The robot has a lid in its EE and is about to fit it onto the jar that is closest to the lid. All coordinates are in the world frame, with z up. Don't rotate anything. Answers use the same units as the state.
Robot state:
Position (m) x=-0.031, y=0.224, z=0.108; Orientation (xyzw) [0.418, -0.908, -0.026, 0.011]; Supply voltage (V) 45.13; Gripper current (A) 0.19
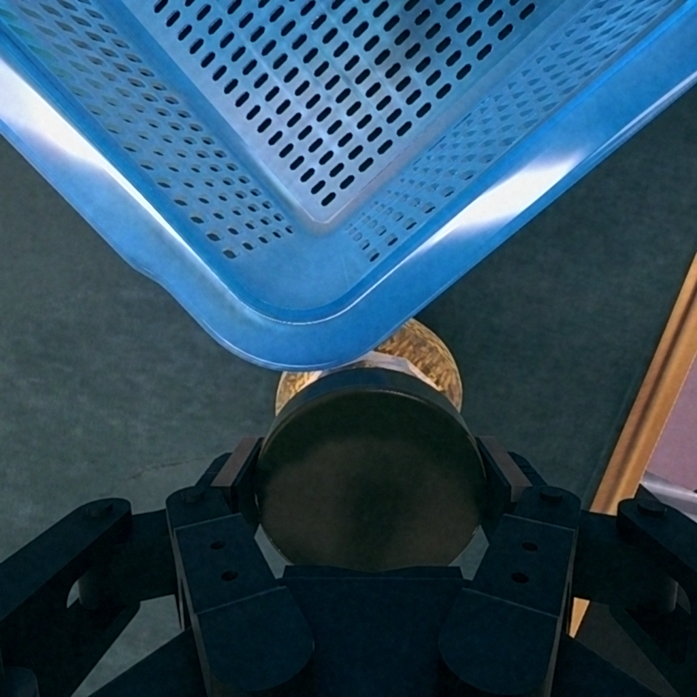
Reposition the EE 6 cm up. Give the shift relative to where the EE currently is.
x=0.000, y=0.000, z=0.060
